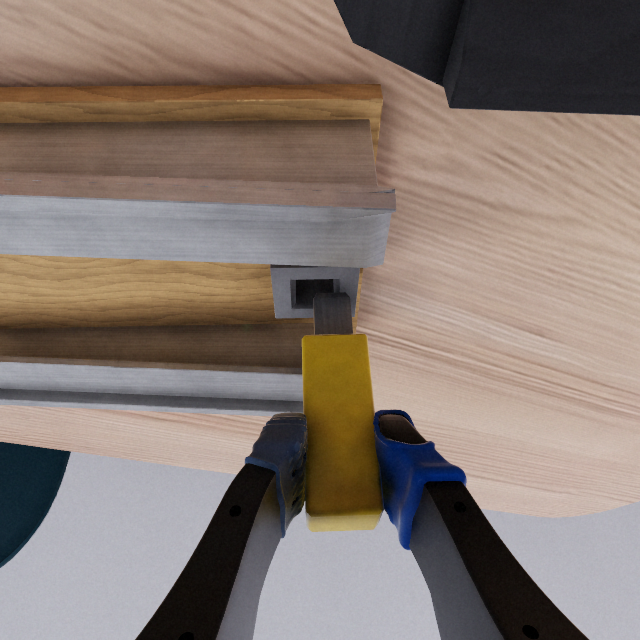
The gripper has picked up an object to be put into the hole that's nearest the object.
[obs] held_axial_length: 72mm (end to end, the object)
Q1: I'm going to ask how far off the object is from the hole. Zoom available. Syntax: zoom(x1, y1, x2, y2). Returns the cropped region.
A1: zoom(240, 260, 420, 440)
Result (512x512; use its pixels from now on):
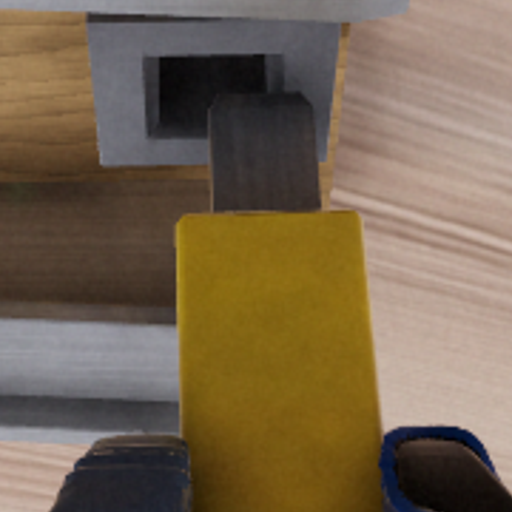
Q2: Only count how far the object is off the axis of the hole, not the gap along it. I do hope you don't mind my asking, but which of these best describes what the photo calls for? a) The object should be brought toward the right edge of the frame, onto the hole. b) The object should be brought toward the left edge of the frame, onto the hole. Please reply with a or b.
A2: b
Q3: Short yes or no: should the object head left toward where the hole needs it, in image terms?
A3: Yes
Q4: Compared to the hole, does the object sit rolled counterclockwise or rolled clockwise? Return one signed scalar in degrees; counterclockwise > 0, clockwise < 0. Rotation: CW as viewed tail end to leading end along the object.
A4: 0
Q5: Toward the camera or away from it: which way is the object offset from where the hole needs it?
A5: Away
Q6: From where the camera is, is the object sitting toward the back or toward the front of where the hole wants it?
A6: back
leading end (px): x=258, y=115
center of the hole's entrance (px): x=213, y=98
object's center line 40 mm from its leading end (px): x=277, y=430
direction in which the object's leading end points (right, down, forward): [-0.04, -0.84, 0.54]
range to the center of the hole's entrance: 18.0 cm
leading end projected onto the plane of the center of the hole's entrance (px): x=258, y=113
